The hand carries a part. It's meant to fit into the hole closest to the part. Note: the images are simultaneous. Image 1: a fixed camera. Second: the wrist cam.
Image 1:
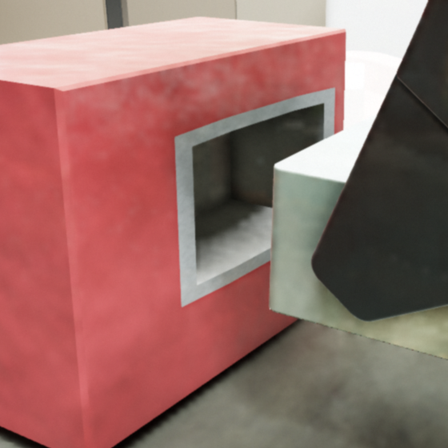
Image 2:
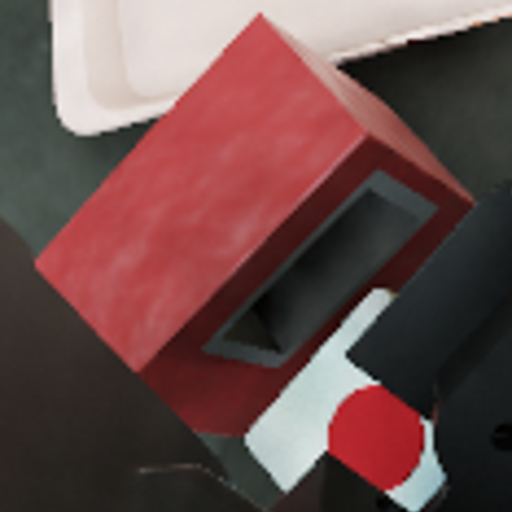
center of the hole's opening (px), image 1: (265, 187)
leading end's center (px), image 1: (325, 202)
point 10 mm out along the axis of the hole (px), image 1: (314, 196)
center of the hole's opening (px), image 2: (323, 277)
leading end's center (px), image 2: (335, 368)
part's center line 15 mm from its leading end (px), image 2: (387, 425)
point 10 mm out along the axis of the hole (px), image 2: (351, 314)
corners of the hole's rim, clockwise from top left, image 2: (366, 187), (421, 219), (285, 354), (219, 337)
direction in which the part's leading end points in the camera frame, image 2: [-0.62, -0.62, 0.48]
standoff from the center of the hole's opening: 17 mm
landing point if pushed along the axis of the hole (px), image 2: (288, 304)
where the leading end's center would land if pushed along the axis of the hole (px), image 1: (238, 185)

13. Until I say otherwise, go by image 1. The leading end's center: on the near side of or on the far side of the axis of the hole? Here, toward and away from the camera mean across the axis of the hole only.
near side

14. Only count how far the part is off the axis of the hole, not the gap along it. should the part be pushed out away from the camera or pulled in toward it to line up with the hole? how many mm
pushed out away from the camera, 8 mm

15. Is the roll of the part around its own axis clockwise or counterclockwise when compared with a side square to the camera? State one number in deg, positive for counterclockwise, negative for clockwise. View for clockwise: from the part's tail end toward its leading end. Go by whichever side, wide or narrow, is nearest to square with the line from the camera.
21.1

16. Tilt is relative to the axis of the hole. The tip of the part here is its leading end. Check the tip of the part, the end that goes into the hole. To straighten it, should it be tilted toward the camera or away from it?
Away from it

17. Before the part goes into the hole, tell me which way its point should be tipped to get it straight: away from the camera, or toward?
Away

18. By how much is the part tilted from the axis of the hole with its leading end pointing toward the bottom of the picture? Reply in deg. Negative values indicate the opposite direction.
-0.7

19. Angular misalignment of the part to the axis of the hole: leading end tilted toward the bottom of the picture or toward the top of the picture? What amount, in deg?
0.7° up
